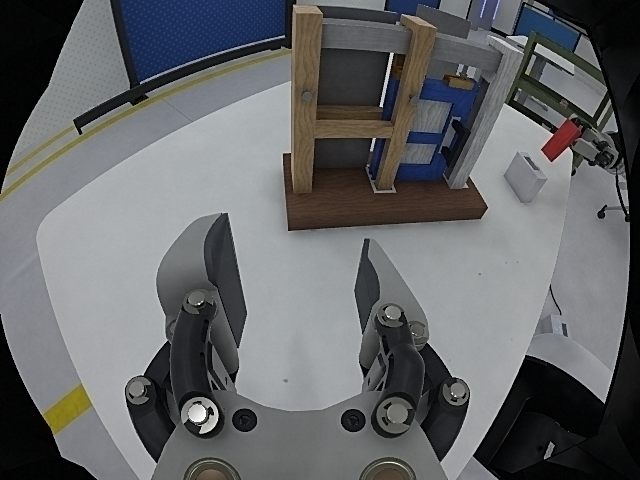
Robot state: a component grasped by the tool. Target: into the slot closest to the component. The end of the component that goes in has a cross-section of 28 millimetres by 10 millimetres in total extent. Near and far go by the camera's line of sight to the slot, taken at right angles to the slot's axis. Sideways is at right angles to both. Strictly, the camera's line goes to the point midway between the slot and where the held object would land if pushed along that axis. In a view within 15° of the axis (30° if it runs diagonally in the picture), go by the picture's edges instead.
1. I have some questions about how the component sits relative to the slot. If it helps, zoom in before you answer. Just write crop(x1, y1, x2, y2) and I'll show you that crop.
crop(490, 100, 590, 200)
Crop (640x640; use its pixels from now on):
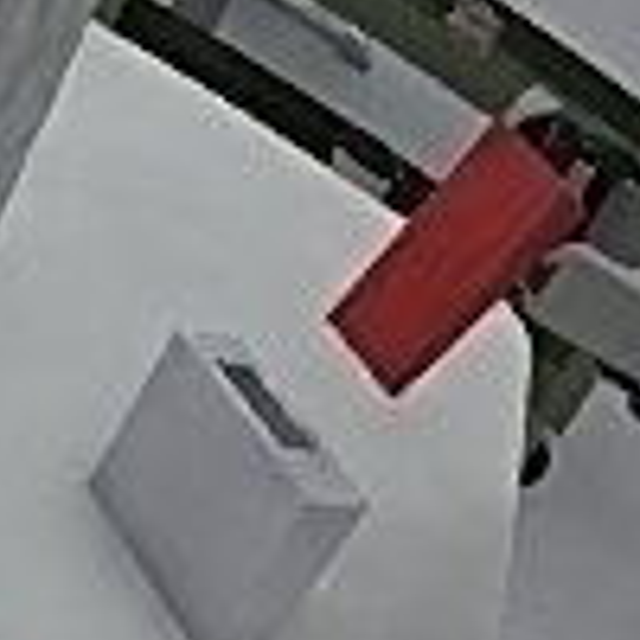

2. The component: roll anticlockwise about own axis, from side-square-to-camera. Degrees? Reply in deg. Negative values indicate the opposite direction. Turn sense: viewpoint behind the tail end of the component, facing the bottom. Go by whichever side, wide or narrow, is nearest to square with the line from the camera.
-32

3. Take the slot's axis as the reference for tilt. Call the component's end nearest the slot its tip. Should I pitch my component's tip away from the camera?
Yes.

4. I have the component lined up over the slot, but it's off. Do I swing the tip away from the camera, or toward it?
Away from the camera.

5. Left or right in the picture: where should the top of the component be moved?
Left

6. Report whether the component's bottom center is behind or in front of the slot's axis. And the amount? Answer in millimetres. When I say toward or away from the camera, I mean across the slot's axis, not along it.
Hard to tell from this view: somewhere between 12.0 mm in front and 5.0 mm behind. A closer look or another angle would help.

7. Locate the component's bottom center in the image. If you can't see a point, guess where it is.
[358, 358]

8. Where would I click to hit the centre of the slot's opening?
[265, 405]

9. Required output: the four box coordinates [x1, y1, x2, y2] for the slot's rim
[213, 359, 318, 452]

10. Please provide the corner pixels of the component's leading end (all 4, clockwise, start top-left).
[323, 315], [332, 324], [395, 402], [386, 394]

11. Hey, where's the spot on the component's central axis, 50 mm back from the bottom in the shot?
[495, 216]

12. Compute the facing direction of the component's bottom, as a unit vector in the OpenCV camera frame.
[-0.41, 0.57, 0.71]
